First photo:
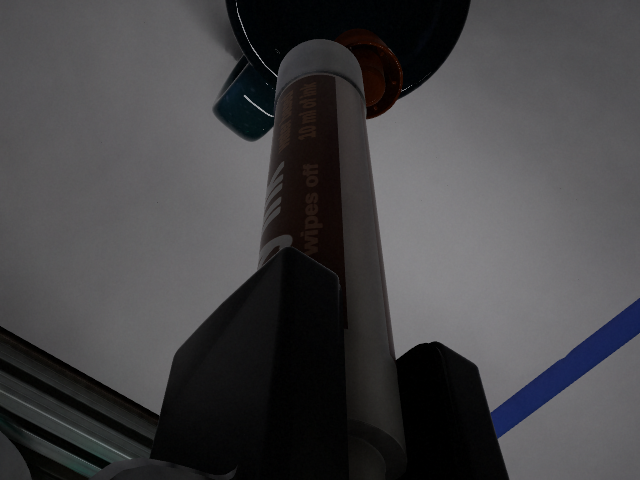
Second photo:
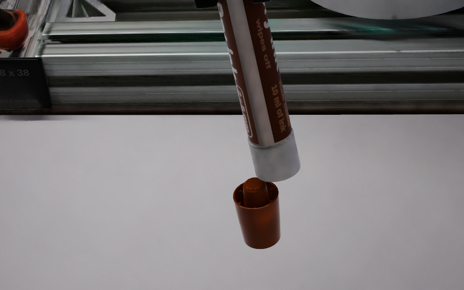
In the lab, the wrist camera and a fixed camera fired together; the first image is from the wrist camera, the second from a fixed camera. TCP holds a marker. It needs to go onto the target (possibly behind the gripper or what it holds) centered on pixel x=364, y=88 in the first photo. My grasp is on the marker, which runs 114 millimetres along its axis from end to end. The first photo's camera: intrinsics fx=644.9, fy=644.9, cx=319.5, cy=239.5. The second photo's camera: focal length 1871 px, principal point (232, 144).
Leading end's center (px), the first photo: (319, 79)
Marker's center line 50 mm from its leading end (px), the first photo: (320, 217)
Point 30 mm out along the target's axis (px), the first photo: (375, 133)
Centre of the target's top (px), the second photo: (254, 183)
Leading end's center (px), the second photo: (278, 169)
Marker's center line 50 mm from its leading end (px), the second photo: (253, 58)
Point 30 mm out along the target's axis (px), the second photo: (245, 122)
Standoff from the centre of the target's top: 3 mm
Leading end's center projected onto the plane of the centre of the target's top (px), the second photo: (279, 176)
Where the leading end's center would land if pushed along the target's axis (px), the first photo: (319, 75)
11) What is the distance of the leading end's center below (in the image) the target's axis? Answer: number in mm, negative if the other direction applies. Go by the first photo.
-3
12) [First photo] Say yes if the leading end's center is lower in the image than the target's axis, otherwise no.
No
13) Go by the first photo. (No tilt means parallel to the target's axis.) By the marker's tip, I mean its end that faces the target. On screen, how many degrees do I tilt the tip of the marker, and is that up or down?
9.3°, down
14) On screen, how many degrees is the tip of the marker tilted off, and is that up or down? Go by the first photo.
9.3°, up
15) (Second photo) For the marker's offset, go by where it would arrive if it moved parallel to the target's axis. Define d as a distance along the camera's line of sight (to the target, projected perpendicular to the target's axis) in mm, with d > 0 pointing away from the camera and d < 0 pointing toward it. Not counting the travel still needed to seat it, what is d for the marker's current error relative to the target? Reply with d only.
2
